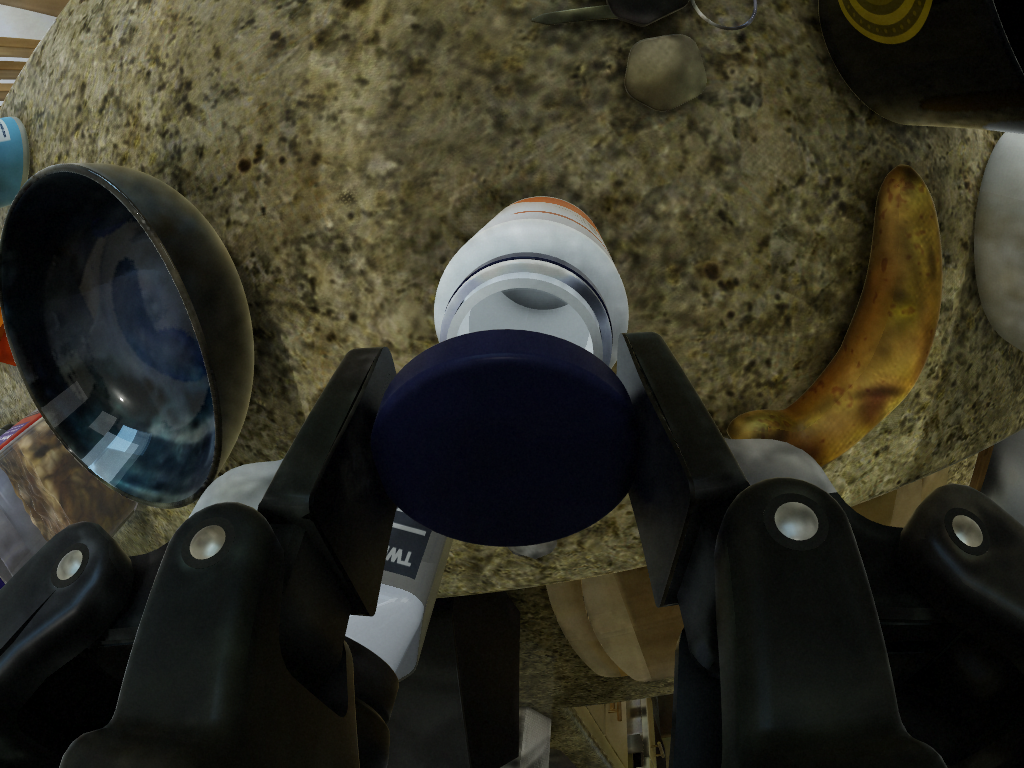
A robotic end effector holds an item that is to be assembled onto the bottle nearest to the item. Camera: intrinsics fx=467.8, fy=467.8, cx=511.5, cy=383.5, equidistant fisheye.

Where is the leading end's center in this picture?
(506, 441)

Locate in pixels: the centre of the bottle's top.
(523, 355)

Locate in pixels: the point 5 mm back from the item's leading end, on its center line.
(506, 465)

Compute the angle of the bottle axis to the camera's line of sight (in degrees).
24

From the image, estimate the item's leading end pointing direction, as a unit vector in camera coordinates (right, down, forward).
[-0.01, -0.60, 0.80]

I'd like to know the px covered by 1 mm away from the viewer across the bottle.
4.4

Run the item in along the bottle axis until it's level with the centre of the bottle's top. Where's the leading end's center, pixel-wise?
(523, 355)

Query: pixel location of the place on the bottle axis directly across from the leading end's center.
(506, 441)

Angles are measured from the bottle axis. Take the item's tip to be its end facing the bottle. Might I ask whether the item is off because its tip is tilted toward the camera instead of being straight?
Yes

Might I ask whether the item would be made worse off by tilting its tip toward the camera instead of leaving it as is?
Yes

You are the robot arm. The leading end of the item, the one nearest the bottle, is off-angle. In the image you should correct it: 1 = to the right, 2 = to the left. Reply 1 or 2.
1
